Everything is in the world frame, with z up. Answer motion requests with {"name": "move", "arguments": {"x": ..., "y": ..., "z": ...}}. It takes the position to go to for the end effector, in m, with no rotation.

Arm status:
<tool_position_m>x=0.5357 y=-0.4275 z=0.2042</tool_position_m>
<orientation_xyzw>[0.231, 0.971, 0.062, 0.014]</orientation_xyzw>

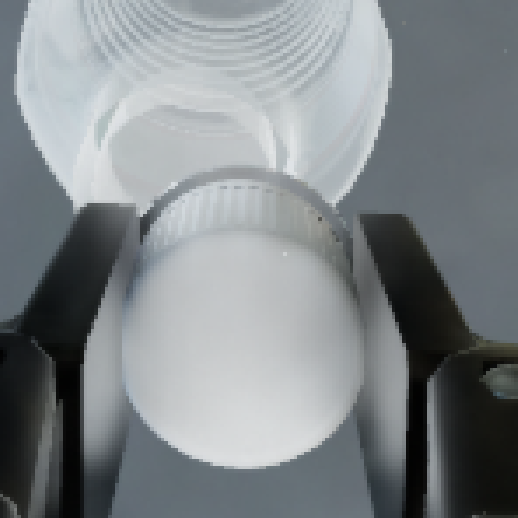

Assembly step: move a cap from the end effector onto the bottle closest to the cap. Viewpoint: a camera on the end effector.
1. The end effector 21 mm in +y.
{"name": "move", "arguments": {"x": 0.5357, "y": -0.4065, "z": 0.2042}}
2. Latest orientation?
[0.231, 0.971, 0.062, 0.014]
